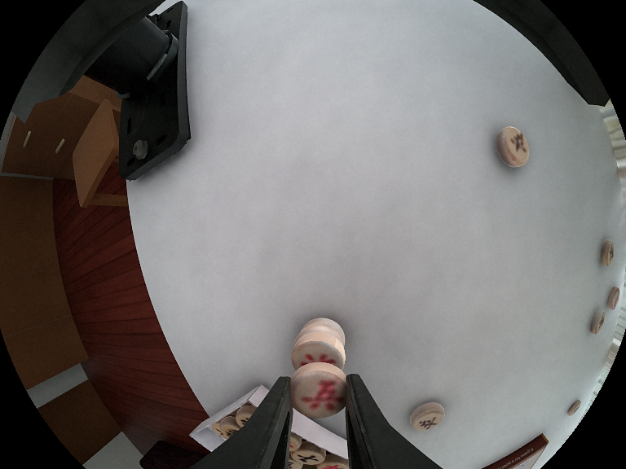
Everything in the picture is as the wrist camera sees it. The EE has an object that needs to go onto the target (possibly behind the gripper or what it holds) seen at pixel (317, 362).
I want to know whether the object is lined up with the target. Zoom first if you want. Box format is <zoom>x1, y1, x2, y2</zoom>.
<zoom>250, 320, 370, 440</zoom>
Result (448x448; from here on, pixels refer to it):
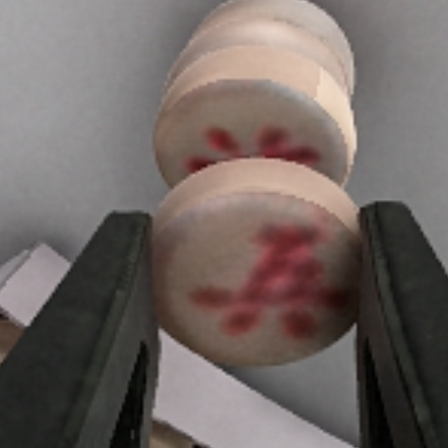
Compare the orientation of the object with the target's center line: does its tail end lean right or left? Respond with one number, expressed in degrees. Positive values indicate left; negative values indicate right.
-4
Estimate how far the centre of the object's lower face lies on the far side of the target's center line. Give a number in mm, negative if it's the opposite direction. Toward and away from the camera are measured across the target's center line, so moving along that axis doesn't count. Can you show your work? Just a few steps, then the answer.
Leading end at (257, 245), target at (249, 160)
Gap along the axis ≈ 10.6 mm
Pushed straight on, it lands at (266, 195)
Its miss has a component of 30.7 px away from the camera
Scale that way ≈ 5.83 px/mm
Offset = 30.7 / 5.83 = 5.3 mm
So: +5.3
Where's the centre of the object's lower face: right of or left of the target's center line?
right
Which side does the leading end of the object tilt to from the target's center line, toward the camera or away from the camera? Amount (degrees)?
away, 12 deg
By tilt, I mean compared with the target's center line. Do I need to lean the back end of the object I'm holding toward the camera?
No.
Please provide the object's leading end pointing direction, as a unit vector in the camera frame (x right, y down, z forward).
[0.04, 0.14, 0.99]
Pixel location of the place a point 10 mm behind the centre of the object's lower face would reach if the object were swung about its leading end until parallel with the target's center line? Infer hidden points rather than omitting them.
(246, 300)
